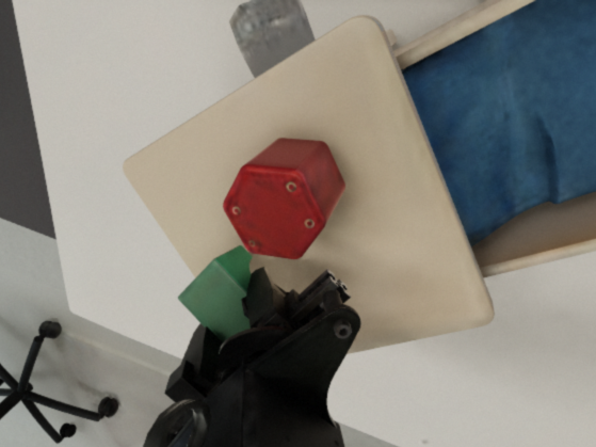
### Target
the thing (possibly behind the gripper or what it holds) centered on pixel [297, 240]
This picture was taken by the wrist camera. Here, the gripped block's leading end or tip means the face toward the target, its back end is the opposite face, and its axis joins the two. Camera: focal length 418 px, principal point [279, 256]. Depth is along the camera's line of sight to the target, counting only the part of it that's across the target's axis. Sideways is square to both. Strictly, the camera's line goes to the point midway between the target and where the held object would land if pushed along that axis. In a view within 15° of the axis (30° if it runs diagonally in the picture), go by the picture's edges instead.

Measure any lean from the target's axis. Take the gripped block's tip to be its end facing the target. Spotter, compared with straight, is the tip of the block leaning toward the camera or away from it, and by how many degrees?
Away from the camera, 14°
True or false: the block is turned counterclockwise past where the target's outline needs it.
True
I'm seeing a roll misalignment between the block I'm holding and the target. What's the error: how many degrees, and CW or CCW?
21° CCW
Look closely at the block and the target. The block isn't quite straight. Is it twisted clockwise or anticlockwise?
anticlockwise
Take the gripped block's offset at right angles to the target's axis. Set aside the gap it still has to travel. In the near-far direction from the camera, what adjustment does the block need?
Move it nearer the camera.
